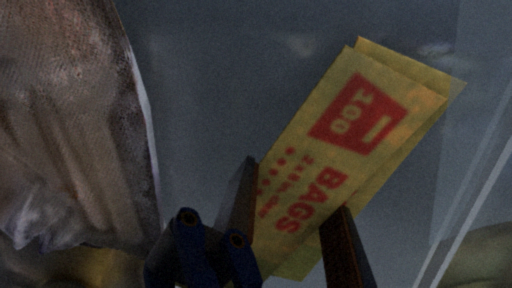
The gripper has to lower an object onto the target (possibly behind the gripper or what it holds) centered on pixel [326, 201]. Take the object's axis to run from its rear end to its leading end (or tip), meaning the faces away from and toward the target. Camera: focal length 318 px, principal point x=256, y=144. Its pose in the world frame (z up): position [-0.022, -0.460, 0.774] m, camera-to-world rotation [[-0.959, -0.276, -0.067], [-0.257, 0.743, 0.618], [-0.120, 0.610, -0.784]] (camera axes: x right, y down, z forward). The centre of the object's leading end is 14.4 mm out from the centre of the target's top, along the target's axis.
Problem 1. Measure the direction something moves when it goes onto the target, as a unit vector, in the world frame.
[0.00, 0.00, -1.00]
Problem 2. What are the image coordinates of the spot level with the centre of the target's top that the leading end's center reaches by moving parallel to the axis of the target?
x=280, y=191
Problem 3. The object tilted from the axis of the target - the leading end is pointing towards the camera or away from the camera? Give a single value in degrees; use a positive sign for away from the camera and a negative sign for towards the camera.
6.4
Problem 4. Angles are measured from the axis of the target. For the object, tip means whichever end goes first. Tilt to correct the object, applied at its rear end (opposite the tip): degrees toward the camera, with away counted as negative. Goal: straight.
-6.4°
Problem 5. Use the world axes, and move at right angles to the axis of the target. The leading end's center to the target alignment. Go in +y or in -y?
-y
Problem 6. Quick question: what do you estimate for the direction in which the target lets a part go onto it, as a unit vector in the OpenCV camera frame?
[0.12, -0.61, 0.78]
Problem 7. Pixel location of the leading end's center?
x=279, y=209
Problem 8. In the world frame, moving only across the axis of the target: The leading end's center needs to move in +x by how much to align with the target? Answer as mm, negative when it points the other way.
-28
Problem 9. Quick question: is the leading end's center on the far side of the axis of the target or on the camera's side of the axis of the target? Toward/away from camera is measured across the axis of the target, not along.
Camera's side
